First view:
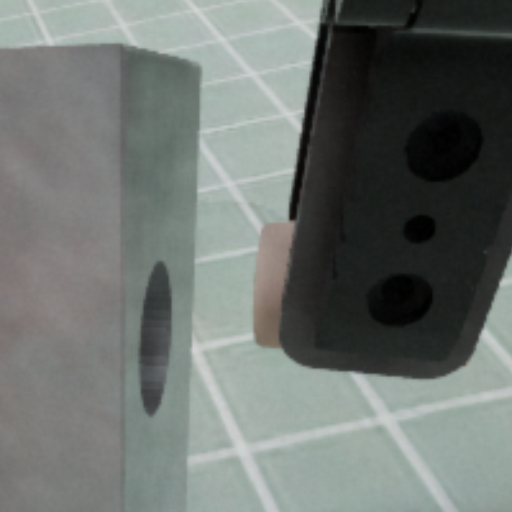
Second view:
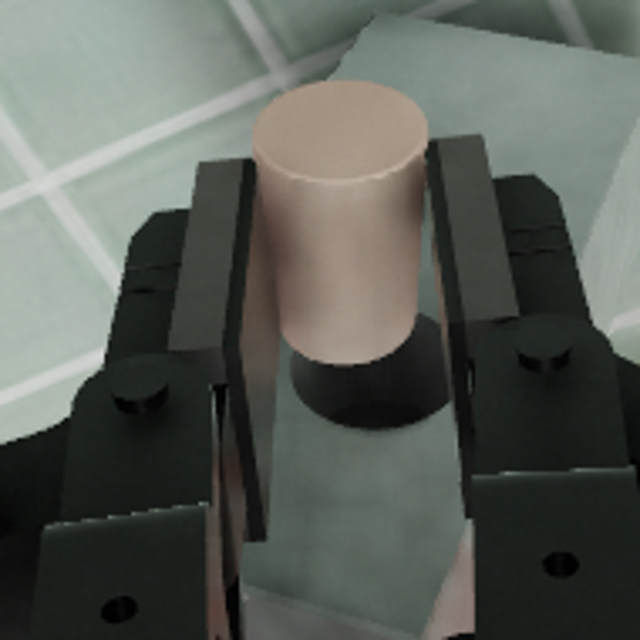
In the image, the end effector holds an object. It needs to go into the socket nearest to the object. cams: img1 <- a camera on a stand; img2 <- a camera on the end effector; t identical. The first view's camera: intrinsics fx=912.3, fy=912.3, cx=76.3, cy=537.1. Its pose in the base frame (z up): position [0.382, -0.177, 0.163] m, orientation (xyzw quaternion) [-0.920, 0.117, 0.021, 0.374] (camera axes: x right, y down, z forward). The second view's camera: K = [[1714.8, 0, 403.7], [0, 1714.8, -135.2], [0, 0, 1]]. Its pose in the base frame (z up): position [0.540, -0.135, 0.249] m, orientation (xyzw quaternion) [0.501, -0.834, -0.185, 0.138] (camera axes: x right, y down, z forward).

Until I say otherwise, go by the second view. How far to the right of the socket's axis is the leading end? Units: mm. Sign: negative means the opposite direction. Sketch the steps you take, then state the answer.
Leading end at (347, 317), socket at (377, 365)
Gap along the axis ≈ 13.9 mm
Pushed straight in, it lands at (350, 408)
Its miss has a component of 28.1 px to the left
Scale that way ≈ 8.26 px/mm
Offset = 28.1 / 8.26 = 3.4 mm
Final answer: -3.4
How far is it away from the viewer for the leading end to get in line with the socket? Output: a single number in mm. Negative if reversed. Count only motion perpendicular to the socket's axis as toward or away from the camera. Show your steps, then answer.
The second view: leading end at (347, 317), socket at (377, 365)
The first view: leading end at (260, 285), socket at (156, 340)
Let g be the gap along the axis, d the offset away from the second view's camera, and s the offset to the right in the second view
s ≈ -3.4 mm
In the second view it looks 5.4 mm out along the axis: 0.73 g + 0.68 d + 0.01 s = 5.4
In the first view it looks -7.7 mm across the axis (down is positive): 0.82 d + 0.58 s = -7.7
Solving: g = 14.0 mm, d = -7.0 mm
Final answer: 7.0
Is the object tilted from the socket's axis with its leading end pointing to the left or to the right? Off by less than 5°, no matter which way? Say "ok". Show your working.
Leading end at (347, 317)
20 mm back along its center line: (341, 179)
If it were straight, that would be at (342, 177)
The difference has a component of 0.7 px to the left
At about 9.07 px/mm, that's 0.7 / 9.07 = 0.1 mm
Its back end leans asin(0.1 / 20) = 0° that way
Final answer: ok
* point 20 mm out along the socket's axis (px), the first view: (301, 347)
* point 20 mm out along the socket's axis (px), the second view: (374, 235)
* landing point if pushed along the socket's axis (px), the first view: (158, 282)
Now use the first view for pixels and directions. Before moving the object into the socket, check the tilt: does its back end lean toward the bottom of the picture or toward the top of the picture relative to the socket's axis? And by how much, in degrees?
1° up
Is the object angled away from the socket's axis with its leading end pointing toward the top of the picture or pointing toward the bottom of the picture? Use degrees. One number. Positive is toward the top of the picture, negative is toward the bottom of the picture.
-1
